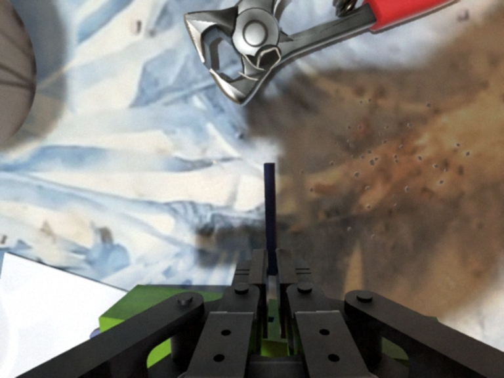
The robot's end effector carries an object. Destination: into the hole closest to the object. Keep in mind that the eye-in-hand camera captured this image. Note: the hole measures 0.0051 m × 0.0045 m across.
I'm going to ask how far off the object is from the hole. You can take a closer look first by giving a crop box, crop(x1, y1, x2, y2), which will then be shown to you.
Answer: crop(180, 150, 360, 330)
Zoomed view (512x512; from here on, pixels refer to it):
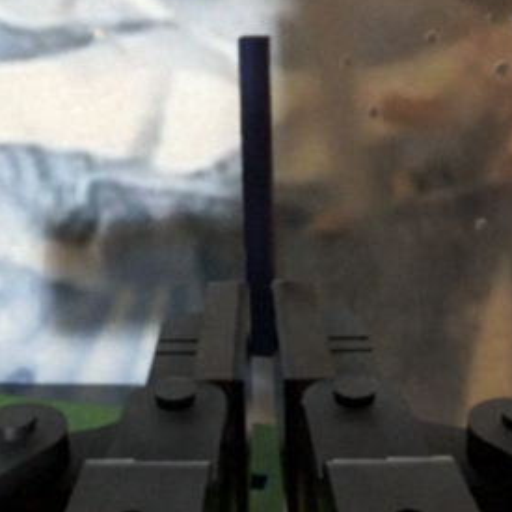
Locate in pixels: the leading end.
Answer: (261, 352)
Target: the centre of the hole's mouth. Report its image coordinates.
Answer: (251, 481)
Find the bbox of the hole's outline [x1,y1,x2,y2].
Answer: [234, 471, 268, 490]
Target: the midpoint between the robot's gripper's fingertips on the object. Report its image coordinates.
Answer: (261, 355)
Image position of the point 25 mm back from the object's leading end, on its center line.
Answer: (258, 206)
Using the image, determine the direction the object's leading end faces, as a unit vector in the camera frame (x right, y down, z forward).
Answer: [0.04, 0.98, 0.20]
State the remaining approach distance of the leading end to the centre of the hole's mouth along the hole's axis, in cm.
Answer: 2.53 cm
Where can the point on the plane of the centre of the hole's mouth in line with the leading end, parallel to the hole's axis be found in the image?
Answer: (263, 490)
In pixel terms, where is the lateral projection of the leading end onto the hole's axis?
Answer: (249, 345)
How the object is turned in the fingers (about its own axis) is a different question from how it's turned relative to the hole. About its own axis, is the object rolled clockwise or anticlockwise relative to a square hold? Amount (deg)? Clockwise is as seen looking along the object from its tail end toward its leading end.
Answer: Unclear from this view: somewhere between 21° clockwise and 8° anticlockwise. A closer look or another angle would help.
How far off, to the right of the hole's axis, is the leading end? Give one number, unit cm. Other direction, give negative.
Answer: 0.21
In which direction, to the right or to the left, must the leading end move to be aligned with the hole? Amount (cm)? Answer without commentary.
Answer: 0.21 cm left
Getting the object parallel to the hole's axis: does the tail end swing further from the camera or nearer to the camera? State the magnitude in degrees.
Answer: 1° nearer
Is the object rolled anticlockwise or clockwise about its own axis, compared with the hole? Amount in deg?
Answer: Hard to tell from this view: probably between 16° clockwise and 13° anticlockwise. I'd look again from closer, or from another side.
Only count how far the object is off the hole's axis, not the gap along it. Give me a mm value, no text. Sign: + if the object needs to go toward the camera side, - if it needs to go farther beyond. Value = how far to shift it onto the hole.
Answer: -2.6
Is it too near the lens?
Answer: Yes
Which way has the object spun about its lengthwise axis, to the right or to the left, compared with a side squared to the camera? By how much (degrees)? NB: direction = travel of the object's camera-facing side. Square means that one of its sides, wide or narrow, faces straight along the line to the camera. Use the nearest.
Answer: Hard to tell from this view: probably between 24° left and 5° right. A closer look or another angle would help.
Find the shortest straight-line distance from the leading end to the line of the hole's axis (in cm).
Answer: 0.34
